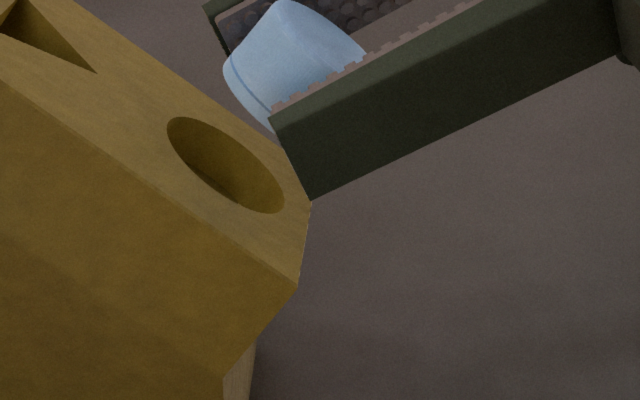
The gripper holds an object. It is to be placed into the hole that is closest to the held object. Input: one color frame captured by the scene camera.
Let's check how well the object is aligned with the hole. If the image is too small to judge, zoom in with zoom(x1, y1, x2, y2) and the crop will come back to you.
zoom(80, 0, 420, 340)
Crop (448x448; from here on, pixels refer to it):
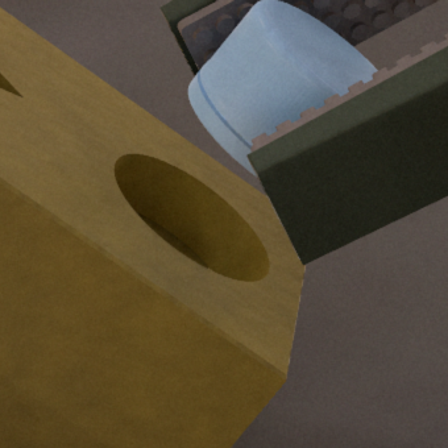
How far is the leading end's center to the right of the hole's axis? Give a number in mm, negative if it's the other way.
1.9
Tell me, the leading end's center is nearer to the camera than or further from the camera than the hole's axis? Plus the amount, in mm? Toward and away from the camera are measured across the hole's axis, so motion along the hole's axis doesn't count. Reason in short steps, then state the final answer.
Leading end at (263, 144), hole at (193, 216)
Gap along the axis ≈ 19.6 mm
Pushed straight in, it lands at (195, 231)
Its miss has a component of 10.1 px nearer to the camera
Scale that way ≈ 2.17 px/mm
Offset = 10.1 / 2.17 = 4.7 mm
=> Nearer, 4.7 mm
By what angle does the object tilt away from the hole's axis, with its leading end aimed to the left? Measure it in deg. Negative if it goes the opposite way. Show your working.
Leading end at (263, 144)
10 mm back along its center line: (300, 99)
If it were straight, that would be at (299, 98)
The difference has a component of 1.5 px to the right
At about 6.15 px/mm, that's 1.5 / 6.15 = 0.2 mm
Its back end leans asin(0.2 / 10) = 1° that way, so its leading end points to the left
=> 1
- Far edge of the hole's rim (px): (213, 190)
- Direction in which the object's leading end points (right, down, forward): [-0.61, 0.71, 0.34]
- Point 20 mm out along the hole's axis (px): (261, 128)
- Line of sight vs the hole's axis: 69°
